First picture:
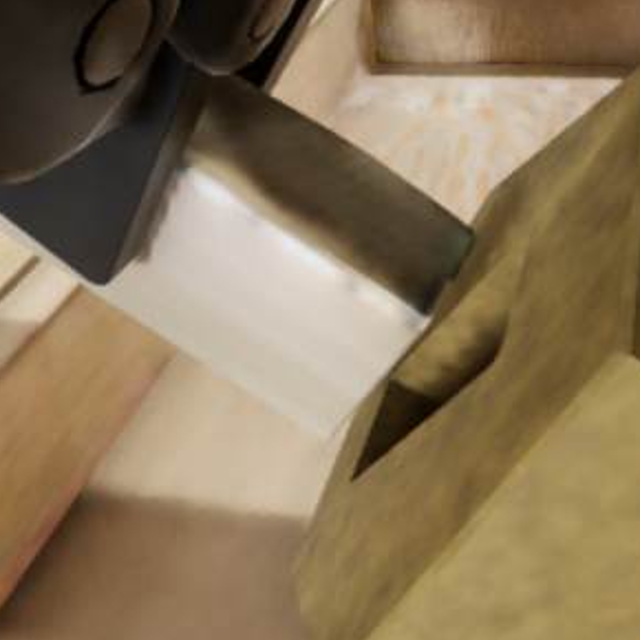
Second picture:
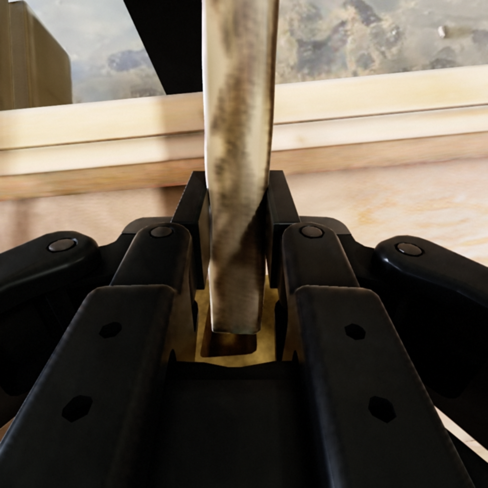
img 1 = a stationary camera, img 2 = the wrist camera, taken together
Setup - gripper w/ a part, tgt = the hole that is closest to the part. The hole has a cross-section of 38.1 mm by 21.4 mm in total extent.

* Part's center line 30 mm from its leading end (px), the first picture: (213,223)
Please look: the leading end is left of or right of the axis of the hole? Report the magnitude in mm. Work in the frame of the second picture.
Right, 5 mm
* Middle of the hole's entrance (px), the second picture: (230,321)
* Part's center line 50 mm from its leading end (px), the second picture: (241,188)
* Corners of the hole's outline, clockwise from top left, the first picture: (533,223), (498,361), (349,484), (391,375)
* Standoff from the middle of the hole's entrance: 4 mm
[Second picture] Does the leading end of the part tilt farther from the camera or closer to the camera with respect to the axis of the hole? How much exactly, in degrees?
Closer, 0.9°
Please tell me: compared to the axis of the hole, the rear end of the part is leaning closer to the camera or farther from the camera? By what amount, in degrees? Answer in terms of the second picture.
Farther, 0.9°
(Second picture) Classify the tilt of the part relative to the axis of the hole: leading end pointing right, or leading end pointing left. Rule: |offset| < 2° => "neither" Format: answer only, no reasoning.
Left
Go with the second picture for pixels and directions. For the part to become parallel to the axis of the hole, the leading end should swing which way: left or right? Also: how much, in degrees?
Right, 6.6°
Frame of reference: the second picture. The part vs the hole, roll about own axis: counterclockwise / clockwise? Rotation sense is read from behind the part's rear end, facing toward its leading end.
Clockwise
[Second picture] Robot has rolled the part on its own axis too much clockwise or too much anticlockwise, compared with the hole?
clockwise
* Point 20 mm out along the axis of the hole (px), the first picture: (295,293)
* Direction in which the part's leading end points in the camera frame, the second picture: [-0.02, 0.92, 0.38]
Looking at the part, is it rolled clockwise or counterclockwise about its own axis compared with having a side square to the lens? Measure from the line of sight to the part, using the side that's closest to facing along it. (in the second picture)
Clockwise
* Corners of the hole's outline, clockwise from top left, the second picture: (210,296), (254,293), (258,353), (198,358)
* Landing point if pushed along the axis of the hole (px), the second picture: (240,314)
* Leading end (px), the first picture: (397,345)
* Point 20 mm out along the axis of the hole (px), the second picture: (224,280)
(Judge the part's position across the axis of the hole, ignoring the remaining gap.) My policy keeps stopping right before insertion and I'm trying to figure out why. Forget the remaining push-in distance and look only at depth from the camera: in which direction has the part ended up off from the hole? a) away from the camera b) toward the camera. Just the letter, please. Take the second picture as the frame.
a
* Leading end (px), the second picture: (239,306)
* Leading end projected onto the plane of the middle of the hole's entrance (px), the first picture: (424,361)
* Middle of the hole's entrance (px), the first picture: (430,370)
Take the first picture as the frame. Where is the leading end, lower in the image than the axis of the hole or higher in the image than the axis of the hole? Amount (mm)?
Higher, 1 mm
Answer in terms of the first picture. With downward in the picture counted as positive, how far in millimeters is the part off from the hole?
-1 mm
